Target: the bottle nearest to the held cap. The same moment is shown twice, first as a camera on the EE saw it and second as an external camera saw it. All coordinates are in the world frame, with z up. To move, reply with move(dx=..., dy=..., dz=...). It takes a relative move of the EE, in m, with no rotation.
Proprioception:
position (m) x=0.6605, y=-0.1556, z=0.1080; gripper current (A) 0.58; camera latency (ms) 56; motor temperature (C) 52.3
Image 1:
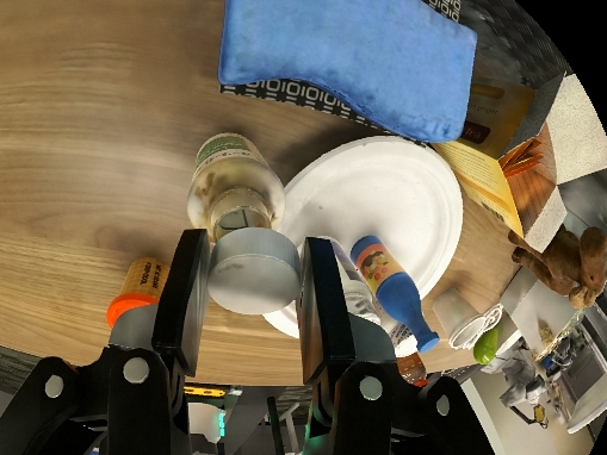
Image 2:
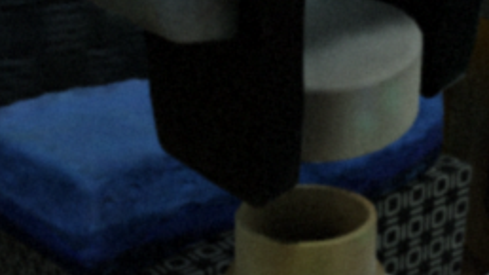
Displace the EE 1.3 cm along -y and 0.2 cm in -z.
move(dx=0.0000, dy=-0.0130, dz=-0.0020)
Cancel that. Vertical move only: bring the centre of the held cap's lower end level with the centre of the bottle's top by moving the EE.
move(dx=0.0000, dy=0.0000, dz=-0.0159)
